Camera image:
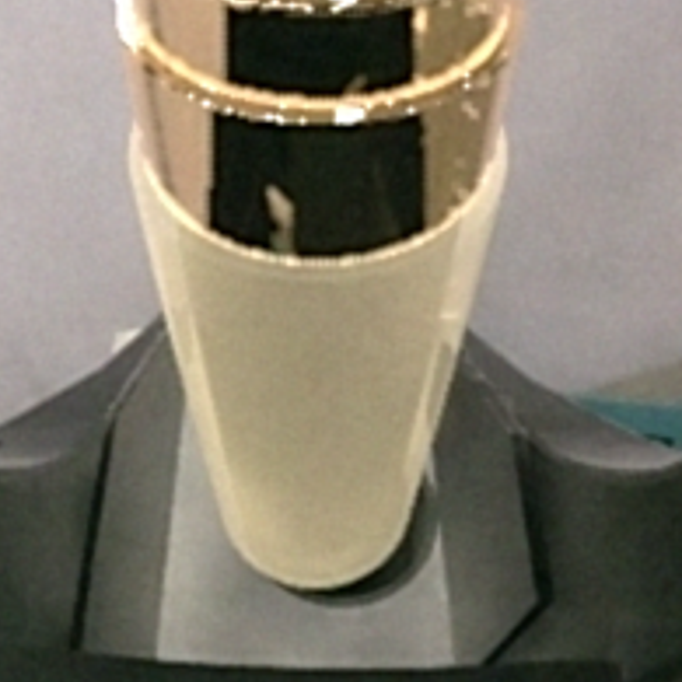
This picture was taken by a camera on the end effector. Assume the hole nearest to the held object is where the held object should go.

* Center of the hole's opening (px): [341, 513]
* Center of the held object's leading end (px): [315, 499]
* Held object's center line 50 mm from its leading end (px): [315, 396]
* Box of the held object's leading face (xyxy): [222, 417, 408, 589]
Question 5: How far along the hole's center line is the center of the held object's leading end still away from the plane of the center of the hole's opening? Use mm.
Hard to tell from this far: about 9 to 30 mm. A closer look would help.
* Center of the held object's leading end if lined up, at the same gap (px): [344, 486]
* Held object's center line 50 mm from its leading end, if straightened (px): [314, 399]
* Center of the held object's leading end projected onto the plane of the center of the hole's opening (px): [315, 526]
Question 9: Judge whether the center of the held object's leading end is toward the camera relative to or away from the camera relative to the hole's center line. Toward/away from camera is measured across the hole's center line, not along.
Toward
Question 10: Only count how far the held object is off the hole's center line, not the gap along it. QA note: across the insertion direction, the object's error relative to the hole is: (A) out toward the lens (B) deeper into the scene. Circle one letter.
A
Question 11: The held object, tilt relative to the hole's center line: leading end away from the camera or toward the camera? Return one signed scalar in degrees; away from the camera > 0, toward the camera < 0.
-1
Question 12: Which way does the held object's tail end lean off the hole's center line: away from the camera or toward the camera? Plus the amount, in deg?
Away, 1°
